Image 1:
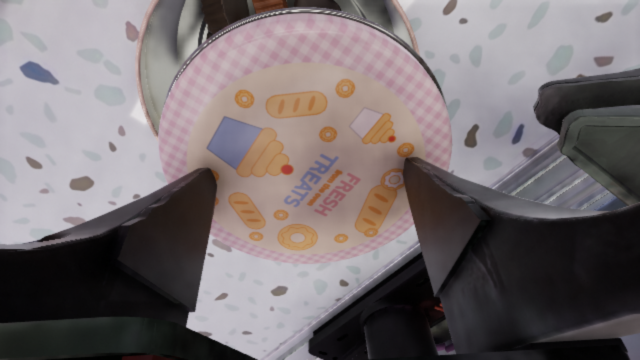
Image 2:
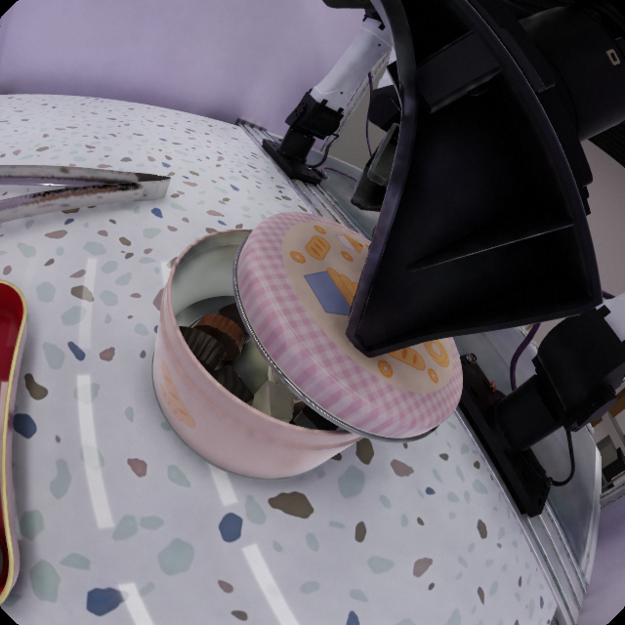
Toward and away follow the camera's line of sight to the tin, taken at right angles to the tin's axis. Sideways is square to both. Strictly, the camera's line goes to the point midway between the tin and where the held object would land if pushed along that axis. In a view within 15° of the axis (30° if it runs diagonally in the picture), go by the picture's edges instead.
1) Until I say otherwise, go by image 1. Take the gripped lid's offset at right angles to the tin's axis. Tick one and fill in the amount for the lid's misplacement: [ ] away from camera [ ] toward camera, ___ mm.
Away from camera, 24.0 mm
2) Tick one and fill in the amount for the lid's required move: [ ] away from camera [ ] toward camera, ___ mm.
Toward camera, 24.0 mm
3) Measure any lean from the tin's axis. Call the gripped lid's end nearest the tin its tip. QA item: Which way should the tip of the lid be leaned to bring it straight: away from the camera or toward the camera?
The tip should be leaned 4° away from the camera.
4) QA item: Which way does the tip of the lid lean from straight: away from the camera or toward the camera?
The tip leans 4° toward the camera.
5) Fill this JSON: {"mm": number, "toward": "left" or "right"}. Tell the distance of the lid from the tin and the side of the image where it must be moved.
{"mm": 14.3, "toward": "left"}
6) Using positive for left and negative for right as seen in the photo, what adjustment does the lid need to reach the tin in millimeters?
+14.3 mm
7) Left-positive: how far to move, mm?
14.3 mm
